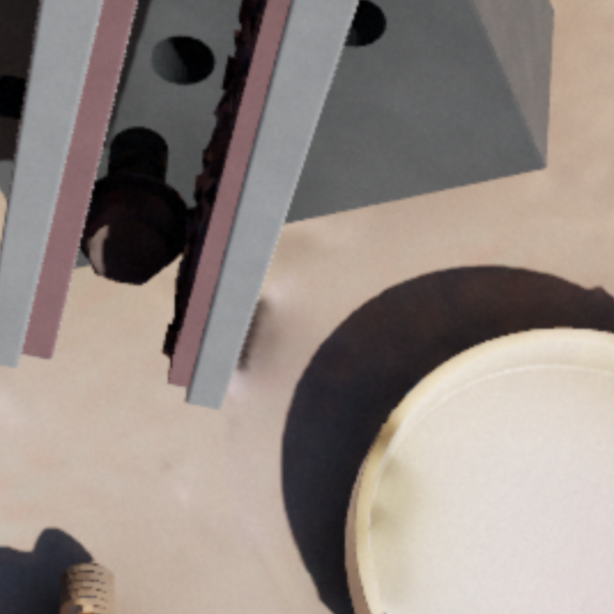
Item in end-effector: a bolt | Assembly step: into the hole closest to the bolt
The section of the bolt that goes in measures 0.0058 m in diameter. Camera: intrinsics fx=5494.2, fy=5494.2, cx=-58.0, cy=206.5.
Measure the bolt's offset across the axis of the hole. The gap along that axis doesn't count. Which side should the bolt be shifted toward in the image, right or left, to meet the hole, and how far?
Right, 3 mm
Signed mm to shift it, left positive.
-3 mm
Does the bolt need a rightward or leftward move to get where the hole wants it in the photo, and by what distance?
Rightward, 3 mm
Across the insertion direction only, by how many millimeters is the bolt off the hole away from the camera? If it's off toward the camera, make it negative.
+3 mm
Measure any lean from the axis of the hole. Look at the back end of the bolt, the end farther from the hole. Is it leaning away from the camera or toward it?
Toward it
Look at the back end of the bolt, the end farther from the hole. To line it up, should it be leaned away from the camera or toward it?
Away
